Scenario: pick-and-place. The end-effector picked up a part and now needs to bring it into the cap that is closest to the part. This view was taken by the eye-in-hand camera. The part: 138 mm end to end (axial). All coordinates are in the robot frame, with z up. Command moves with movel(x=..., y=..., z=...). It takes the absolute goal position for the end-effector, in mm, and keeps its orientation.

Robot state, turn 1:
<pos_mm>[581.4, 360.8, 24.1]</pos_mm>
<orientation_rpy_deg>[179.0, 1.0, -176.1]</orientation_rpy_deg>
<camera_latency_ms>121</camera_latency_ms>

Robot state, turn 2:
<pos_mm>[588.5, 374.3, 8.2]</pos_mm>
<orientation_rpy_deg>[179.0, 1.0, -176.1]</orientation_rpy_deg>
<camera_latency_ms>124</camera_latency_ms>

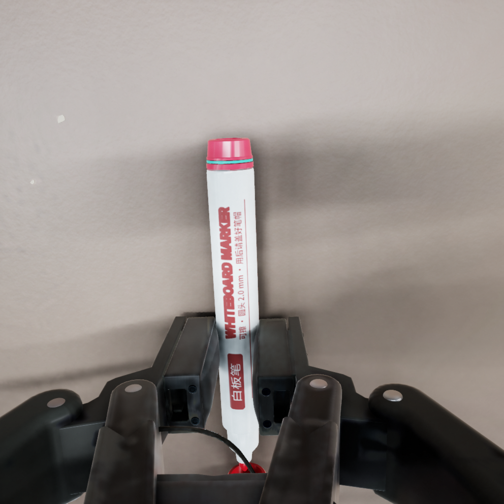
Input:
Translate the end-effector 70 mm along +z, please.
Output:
movel(x=588.5, y=374.3, z=78.2)
